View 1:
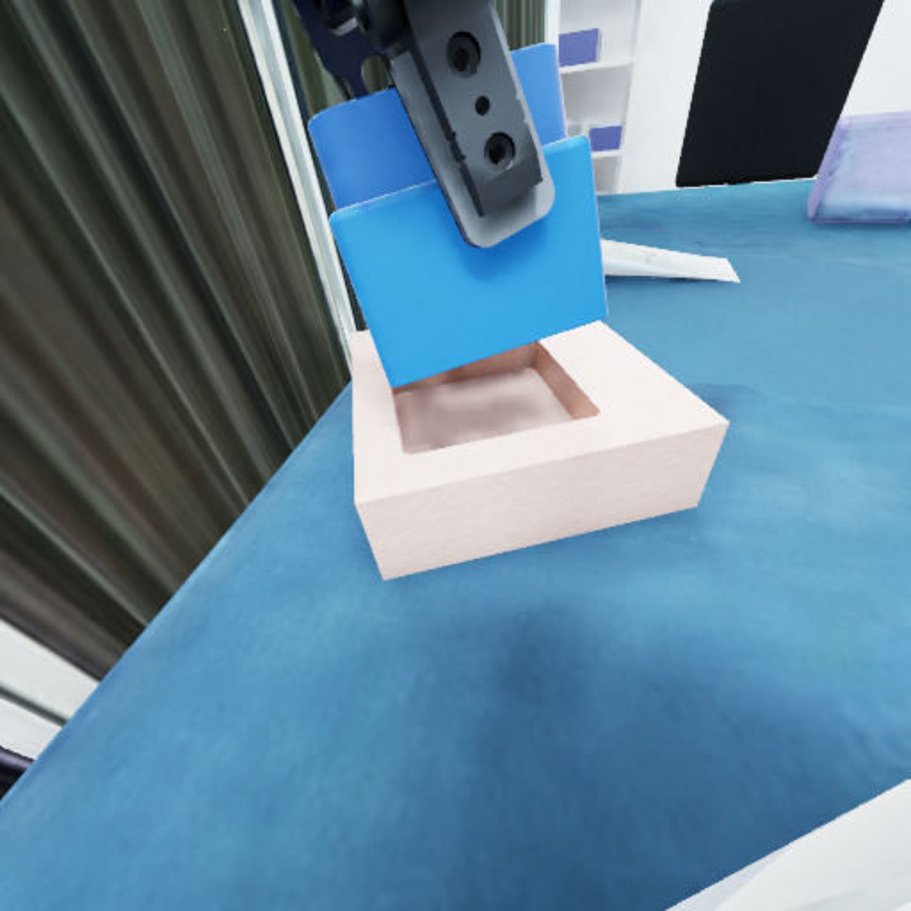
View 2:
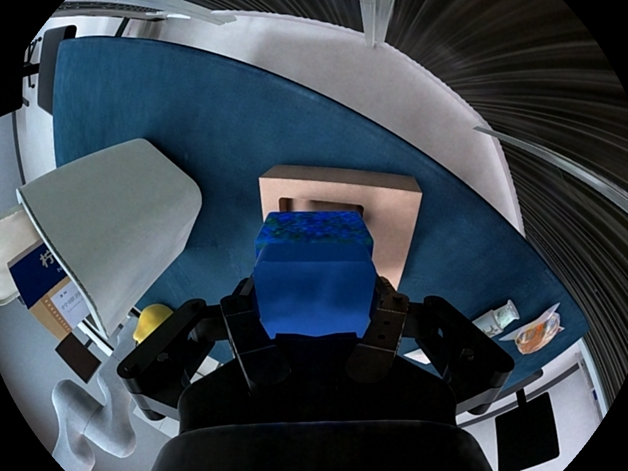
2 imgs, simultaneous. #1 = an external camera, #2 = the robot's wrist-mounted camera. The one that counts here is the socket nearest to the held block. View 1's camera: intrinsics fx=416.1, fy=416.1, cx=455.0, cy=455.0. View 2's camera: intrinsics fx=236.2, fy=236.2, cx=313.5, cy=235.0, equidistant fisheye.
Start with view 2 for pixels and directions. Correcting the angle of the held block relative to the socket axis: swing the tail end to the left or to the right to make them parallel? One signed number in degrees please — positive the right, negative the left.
-10
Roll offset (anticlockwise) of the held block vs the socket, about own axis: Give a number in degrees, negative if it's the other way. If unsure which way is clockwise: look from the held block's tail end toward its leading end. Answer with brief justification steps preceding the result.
Across its leading end, its midline runs from (270, 252) to (357, 252)
Matched to the socket, that would run from (270, 251) to (357, 252)
So it's rolled about 1° anticlockwise
Final answer: 1
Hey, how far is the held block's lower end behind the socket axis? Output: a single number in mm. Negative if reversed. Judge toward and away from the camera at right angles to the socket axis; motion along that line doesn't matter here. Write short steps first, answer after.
View 2: leading end at (313, 252), socket at (319, 237)
View 1: leading end at (476, 333), socket at (479, 384)
Let g be the gap along the axis, d the offset away from view 2's camera, and s the offset to the right in view 2
s ≈ 0.0 mm
In view 2 it looks 11.7 mm out along the axis: 0.57 g + 0.82 d = 11.7
In view 1 it looks 17.2 mm out along the axis: 0.86 g - 0.04 d + 0.51 s = 17.2
Solving: g = 20.0 mm, d = 0.4 mm
Final answer: 0.4
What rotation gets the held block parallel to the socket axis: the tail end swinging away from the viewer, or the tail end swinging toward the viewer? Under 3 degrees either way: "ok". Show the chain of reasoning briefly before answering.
Leading end at (313, 252)
50 mm back along its center line: (314, 296)
If it were straight, that would be at (294, 302)
The difference has a component of 10.4 px toward the viewer
At about 1.11 px/mm, that's 10.4 / 1.11 = 9.4 mm
Its tail end leans asin(9.4 / 50) = 11° that way, so its leading end points away from the viewer
Final answer: Away
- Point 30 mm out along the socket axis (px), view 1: (473, 304)
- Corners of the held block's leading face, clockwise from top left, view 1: (384, 345), (533, 296), (613, 316), (390, 390)
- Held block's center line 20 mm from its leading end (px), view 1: (461, 272)
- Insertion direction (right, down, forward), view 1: [0.10, 0.76, 0.64]
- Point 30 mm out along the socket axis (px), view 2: (310, 260)
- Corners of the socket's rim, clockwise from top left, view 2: (278, 196), (364, 205), (355, 273), (283, 263)
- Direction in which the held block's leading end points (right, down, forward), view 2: [-0.01, -0.43, 0.90]
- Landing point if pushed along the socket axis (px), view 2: (319, 238)
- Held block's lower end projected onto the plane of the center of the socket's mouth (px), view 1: (480, 384)
